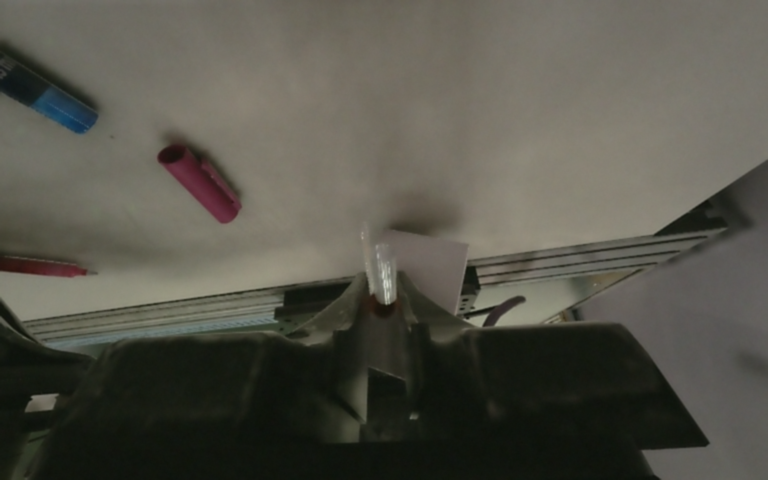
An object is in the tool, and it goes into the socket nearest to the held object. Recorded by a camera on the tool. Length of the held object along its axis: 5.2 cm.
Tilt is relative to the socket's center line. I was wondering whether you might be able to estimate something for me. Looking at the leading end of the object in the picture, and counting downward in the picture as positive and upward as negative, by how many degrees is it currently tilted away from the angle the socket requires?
+16°

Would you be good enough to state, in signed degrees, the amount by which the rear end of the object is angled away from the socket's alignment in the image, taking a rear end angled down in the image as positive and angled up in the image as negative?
-16°

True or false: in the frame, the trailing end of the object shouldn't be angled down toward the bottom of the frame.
False

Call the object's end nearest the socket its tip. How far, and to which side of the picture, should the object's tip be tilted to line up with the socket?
9° to the right

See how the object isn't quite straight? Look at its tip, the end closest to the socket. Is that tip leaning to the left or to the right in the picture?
Left

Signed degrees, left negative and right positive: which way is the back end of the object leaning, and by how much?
+9°

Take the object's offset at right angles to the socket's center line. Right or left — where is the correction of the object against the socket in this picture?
Left

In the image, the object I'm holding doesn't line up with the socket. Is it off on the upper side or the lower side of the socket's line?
upper

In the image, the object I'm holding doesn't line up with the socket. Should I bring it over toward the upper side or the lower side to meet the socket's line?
lower
